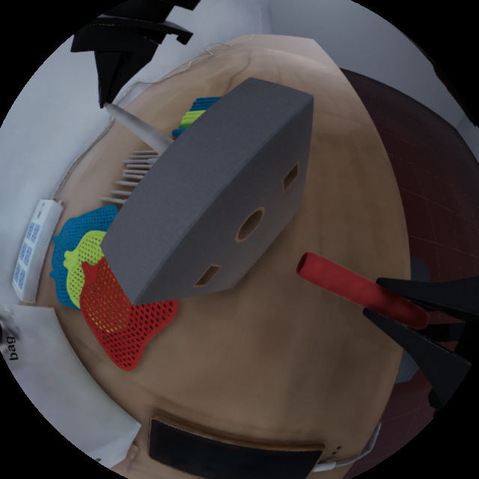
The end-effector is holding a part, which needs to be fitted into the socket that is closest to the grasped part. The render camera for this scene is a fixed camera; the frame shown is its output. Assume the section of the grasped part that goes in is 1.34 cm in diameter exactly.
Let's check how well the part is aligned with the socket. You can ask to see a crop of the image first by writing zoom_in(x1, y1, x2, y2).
zoom_in(170, 160, 390, 380)
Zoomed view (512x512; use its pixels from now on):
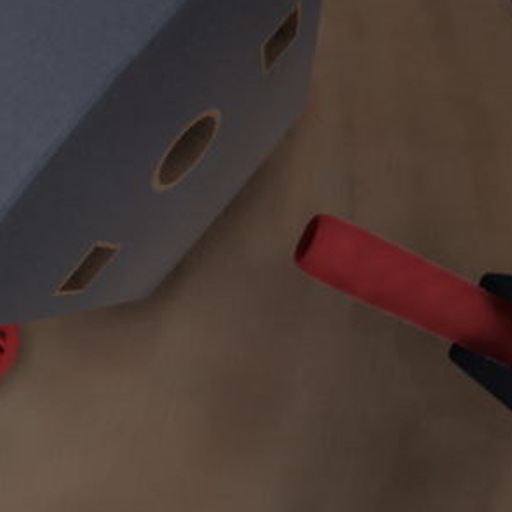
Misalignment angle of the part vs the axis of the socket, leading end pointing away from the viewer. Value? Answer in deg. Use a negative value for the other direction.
-12.5
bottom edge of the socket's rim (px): (161, 184)
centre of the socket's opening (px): (188, 151)
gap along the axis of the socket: 27.8 mm
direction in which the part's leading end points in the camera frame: [-0.90, -0.42, 0.13]
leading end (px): (306, 239)
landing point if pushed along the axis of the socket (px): (199, 152)
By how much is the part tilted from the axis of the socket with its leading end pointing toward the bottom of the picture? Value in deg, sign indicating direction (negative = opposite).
+14.0
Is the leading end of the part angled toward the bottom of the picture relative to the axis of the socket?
yes
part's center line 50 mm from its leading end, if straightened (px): (477, 387)
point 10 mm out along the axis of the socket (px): (228, 183)
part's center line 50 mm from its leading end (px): (487, 324)
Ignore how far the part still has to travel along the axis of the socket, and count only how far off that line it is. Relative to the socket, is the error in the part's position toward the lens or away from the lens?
Away from the lens
